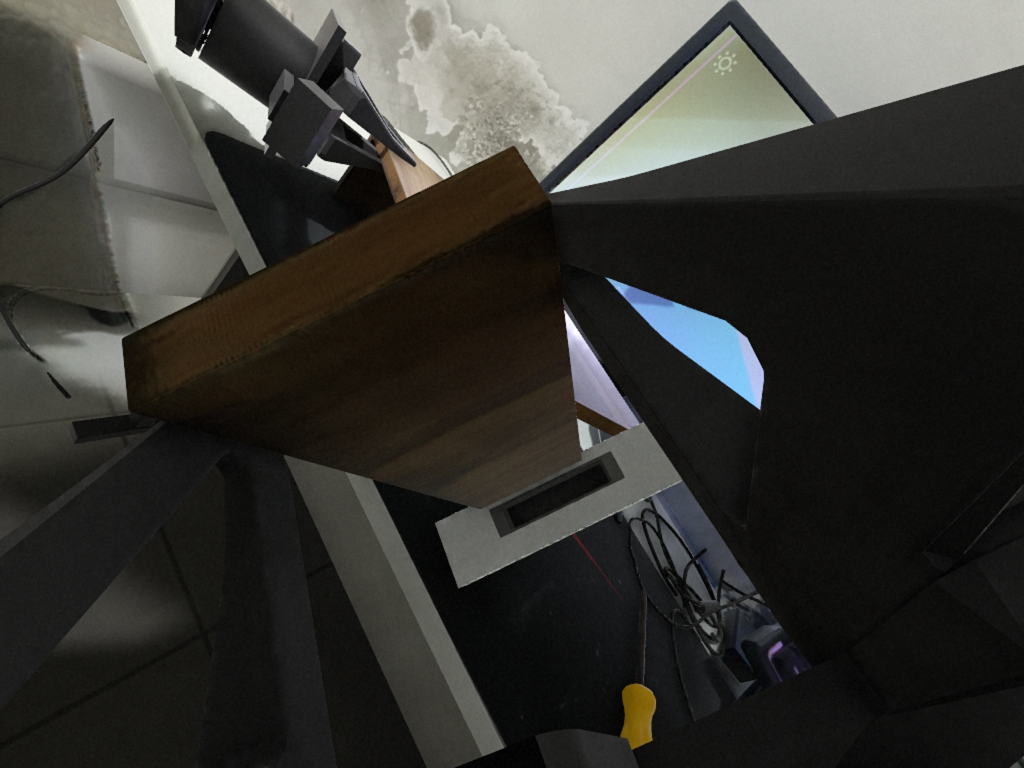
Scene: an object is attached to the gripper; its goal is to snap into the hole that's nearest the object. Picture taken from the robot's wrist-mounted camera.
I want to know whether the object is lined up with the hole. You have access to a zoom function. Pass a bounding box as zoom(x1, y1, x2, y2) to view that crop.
zoom(320, 230, 670, 580)
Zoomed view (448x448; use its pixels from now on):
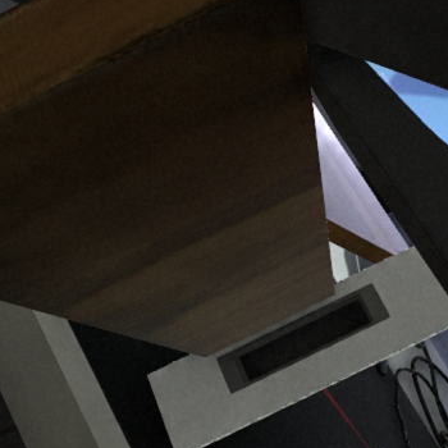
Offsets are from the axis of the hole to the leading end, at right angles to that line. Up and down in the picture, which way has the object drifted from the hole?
Up
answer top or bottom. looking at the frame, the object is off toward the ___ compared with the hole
top
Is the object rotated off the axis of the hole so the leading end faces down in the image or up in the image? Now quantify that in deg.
down, 1°
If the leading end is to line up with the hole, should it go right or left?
right
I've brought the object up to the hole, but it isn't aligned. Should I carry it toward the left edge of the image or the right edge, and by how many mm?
The right edge, 15.9 mm
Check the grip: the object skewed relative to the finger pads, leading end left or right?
left
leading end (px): (264, 313)
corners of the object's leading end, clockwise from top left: (194, 331), (322, 269), (335, 294), (205, 358)
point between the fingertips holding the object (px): (87, 111)
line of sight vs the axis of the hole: 6°
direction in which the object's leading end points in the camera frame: [0.17, 0.33, 0.93]
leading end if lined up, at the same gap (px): (300, 335)
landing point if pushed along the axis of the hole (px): (268, 316)
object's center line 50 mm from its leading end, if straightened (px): (245, 295)
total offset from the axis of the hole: 18.8 mm
